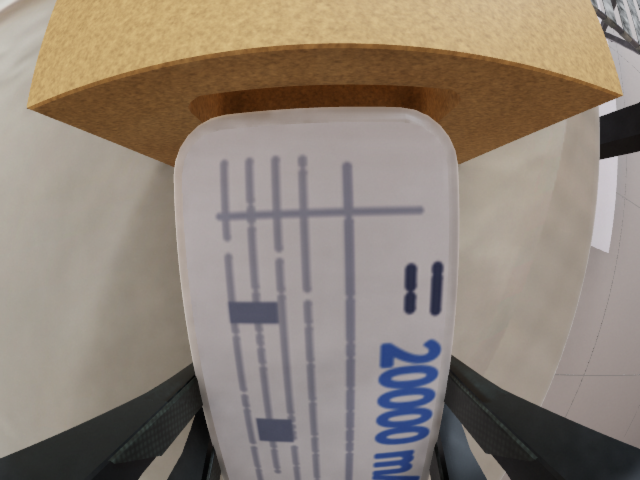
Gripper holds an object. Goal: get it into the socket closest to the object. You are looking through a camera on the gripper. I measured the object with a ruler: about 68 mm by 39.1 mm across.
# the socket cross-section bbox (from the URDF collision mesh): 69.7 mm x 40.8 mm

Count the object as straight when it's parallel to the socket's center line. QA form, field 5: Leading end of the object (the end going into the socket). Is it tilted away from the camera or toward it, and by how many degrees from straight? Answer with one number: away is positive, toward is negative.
-4°

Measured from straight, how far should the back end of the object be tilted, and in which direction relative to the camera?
4°, toward the camera

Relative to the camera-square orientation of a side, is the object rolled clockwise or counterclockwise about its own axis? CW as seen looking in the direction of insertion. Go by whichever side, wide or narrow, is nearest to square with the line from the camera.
counterclockwise

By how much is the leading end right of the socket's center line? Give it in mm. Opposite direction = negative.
-3.1

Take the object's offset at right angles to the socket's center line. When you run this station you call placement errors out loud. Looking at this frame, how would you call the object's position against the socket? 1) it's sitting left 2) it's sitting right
1

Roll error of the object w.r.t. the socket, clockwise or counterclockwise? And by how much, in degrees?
counterclockwise, 2°

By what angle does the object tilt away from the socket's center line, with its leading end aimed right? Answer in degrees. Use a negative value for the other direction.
0

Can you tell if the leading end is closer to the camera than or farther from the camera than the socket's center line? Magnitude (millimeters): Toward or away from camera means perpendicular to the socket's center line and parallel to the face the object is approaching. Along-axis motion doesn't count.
closer, 3.5 mm

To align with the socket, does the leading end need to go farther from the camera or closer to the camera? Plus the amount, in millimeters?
farther, 3.5 mm

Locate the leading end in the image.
(314, 121)

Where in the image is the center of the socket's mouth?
(325, 115)

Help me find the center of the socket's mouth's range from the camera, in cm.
9.1 cm

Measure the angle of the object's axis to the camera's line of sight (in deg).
75°

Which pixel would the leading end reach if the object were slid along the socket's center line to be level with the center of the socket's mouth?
(313, 111)

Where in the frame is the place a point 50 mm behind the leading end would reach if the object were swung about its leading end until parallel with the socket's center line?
(321, 308)

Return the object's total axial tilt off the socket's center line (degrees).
4°

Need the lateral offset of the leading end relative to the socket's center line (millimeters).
4.7 mm
